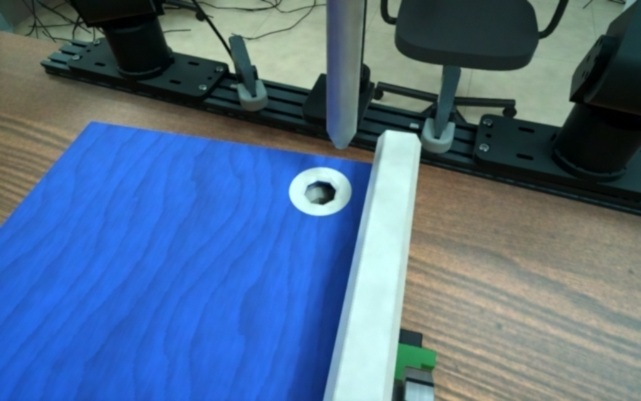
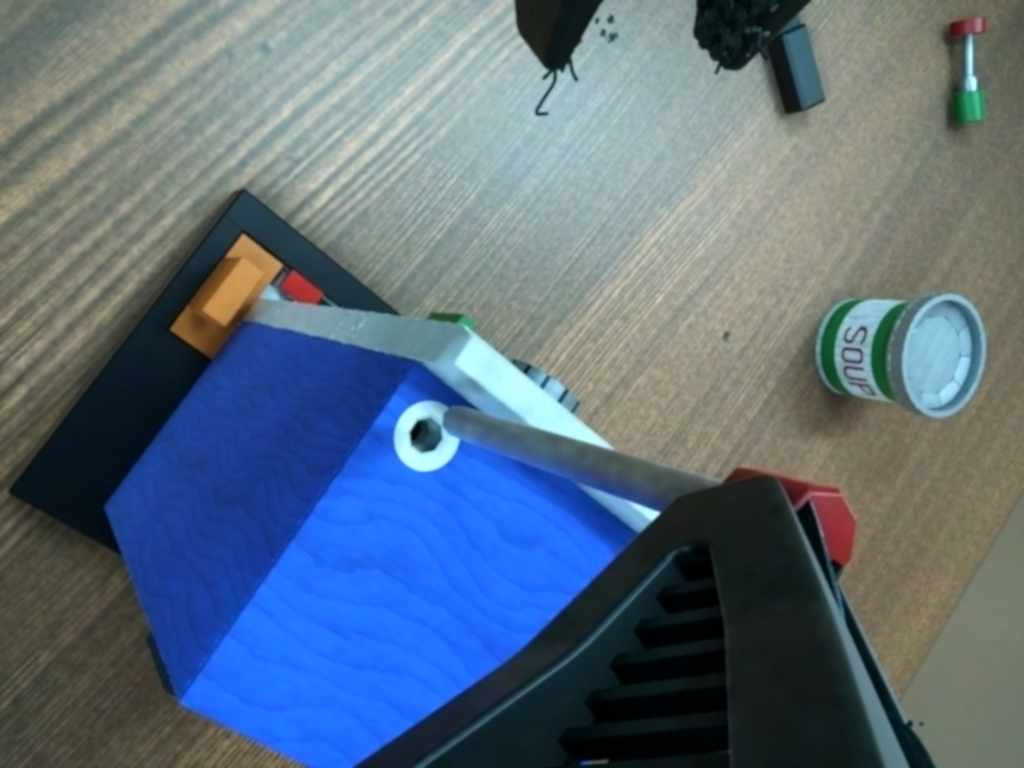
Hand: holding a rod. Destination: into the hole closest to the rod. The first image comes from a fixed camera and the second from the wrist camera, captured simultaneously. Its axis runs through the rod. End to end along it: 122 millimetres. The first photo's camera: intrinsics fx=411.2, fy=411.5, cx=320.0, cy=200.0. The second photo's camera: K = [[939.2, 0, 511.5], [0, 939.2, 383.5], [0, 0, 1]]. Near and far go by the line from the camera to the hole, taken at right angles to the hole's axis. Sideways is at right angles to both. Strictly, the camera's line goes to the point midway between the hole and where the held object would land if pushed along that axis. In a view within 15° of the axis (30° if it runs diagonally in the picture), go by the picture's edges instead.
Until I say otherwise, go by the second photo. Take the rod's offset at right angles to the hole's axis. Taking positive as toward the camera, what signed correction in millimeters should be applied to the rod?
-3 mm

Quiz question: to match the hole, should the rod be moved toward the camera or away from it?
Away from it

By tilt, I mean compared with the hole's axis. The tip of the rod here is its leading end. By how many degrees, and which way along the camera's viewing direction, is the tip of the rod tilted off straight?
2° away from the camera

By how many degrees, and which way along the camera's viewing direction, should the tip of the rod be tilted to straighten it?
2° toward the camera

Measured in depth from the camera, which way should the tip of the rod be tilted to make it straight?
Toward the camera

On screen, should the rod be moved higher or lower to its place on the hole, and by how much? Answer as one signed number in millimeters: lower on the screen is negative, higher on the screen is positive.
-6 mm

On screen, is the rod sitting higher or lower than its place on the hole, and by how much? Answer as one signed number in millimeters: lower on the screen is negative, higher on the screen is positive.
+6 mm
